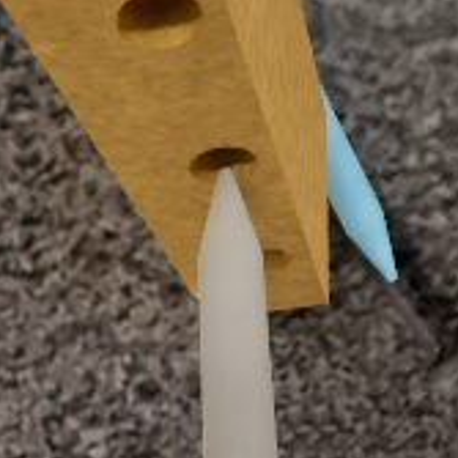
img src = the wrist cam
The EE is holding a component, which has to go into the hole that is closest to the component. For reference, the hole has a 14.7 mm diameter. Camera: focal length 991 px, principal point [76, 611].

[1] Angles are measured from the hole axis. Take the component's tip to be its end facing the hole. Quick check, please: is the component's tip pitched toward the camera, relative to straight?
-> No

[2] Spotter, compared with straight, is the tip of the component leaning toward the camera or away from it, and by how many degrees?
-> Away from the camera, 15.2°

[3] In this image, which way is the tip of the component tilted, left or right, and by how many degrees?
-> Left, 2.3 degrees
